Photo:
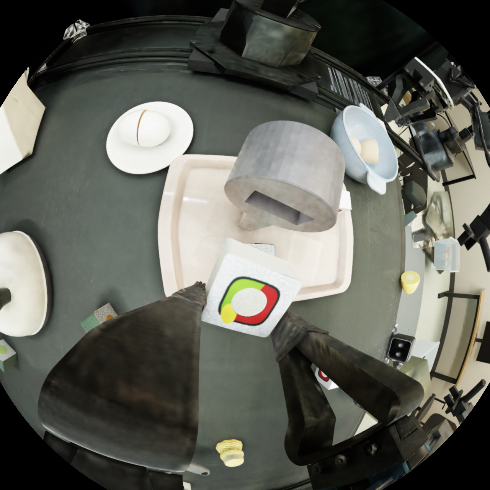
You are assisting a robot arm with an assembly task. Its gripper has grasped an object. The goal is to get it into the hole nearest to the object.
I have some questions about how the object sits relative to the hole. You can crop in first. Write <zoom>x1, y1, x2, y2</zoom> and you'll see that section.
<zoom>150, 80, 420, 350</zoom>
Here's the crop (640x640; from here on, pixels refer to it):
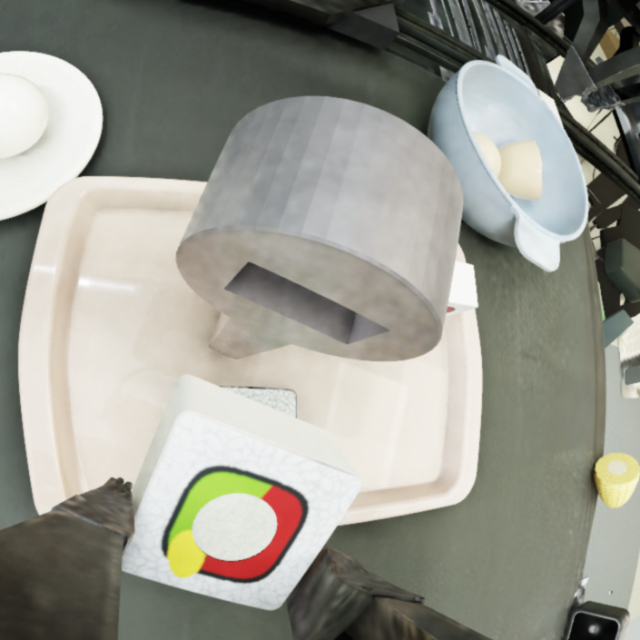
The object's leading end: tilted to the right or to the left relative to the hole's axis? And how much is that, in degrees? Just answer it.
Right, 8 degrees
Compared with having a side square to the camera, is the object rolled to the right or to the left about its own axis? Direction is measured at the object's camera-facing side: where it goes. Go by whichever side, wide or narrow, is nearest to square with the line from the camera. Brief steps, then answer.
Across its leading end, its midline runs from (182, 387) to (349, 452)
Square to the camera, that would run from (187, 378) to (355, 465)
So it's rolled about 20° to the right
Answer: Right
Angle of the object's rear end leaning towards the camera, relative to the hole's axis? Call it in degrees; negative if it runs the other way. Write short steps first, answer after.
If it were straight, the object would be seen about 83° from end-on
It's seen about 106° from end-on
Its rear end leans 106 - 83 = 23° further from the camera, so its leading end points nearer to the camera
Answer: -23
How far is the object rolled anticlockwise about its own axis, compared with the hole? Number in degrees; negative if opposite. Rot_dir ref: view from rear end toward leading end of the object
0
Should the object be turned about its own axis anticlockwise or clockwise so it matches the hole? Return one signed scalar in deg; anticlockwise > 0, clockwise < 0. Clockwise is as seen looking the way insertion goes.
0
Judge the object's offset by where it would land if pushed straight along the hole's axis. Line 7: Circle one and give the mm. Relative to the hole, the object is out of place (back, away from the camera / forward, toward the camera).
Forward, toward the camera, 19.7 mm
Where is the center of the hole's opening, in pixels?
(304, 307)
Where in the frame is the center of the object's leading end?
(271, 422)
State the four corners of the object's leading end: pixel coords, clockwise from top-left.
(182, 370), (334, 431), (367, 477), (182, 407)
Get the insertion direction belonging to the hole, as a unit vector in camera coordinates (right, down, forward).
[0.33, -0.93, 0.15]
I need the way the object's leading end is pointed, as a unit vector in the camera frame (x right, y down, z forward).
[0.41, -0.87, -0.26]
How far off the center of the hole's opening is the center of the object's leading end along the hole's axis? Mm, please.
32.1 mm
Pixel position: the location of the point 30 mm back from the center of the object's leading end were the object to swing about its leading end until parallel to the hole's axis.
(219, 568)
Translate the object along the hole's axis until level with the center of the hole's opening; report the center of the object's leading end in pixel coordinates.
(318, 276)
